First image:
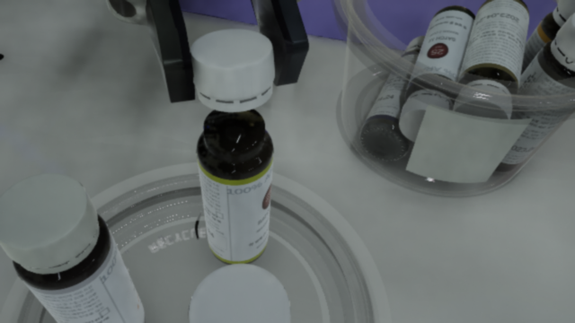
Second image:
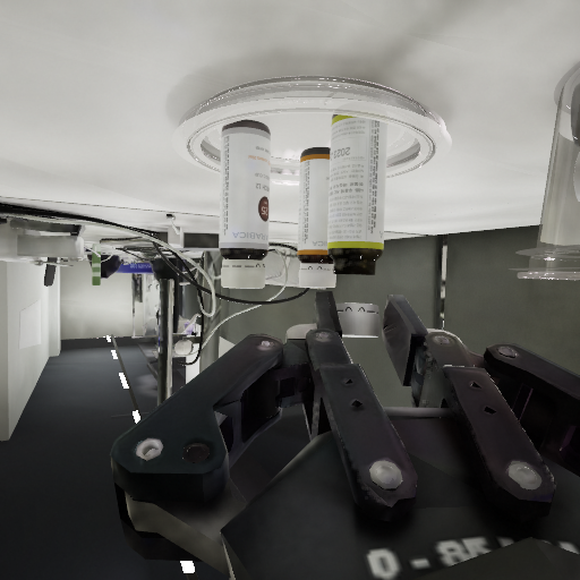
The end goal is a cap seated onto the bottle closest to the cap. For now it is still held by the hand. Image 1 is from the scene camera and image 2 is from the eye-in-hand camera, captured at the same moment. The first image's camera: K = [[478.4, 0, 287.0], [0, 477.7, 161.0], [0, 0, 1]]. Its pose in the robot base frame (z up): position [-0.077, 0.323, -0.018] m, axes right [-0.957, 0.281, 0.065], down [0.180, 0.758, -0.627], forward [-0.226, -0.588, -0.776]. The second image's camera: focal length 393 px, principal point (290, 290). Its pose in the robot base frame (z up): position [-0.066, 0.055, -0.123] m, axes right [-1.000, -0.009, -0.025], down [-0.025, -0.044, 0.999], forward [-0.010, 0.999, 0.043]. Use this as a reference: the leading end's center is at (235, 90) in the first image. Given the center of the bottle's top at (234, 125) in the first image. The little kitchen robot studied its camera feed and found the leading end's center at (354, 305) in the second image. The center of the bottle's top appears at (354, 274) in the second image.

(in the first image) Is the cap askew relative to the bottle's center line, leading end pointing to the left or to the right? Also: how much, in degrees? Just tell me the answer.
right, 3°
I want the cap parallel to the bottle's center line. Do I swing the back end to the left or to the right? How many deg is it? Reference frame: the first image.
right, 3°
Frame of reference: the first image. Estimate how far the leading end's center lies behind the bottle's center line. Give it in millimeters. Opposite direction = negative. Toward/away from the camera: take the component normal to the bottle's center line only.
0
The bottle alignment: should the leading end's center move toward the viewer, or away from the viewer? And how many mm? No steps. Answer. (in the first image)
0 mm
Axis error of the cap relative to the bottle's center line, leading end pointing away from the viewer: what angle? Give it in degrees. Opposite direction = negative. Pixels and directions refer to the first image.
-10
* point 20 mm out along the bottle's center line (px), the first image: (232, 73)
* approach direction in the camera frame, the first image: [-0.07, 0.63, 0.78]
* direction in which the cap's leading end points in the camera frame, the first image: [0.00, 0.75, 0.66]
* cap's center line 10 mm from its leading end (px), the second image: (354, 328)
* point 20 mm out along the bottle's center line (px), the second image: (352, 319)
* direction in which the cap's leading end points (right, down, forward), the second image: [0.04, -0.99, 0.14]
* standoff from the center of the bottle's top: 14 mm
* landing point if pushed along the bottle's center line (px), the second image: (355, 274)
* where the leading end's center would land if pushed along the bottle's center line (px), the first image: (236, 124)
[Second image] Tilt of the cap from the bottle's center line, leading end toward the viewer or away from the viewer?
away
